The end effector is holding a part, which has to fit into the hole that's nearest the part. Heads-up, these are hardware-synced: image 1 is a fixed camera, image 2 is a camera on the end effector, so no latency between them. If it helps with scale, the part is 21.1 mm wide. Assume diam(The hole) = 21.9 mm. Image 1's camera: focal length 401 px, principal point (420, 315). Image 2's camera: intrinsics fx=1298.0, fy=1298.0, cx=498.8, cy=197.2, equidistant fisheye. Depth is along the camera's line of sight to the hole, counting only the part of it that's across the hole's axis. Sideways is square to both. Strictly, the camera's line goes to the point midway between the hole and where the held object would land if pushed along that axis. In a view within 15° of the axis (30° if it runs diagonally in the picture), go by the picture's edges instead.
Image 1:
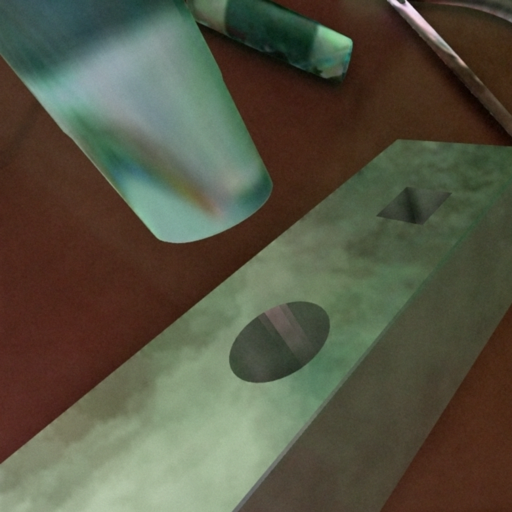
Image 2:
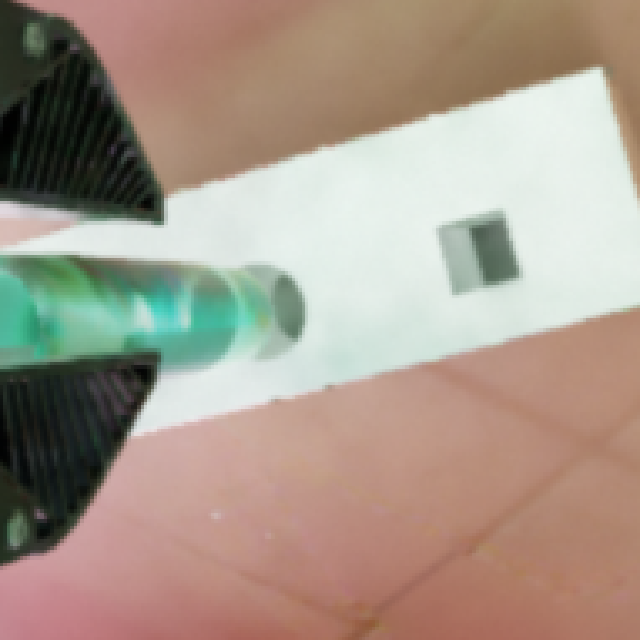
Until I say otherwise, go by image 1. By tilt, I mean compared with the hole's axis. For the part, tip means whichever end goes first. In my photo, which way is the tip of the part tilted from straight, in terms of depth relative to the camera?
Toward the camera
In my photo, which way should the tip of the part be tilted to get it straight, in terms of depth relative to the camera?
Away from the camera
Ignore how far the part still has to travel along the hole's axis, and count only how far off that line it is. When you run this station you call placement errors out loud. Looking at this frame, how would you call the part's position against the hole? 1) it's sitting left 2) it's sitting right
2
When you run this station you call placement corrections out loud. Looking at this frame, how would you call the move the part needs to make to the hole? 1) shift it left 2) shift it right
1
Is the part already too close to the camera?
No
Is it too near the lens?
No
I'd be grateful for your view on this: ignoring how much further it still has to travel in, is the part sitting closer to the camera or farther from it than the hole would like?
farther
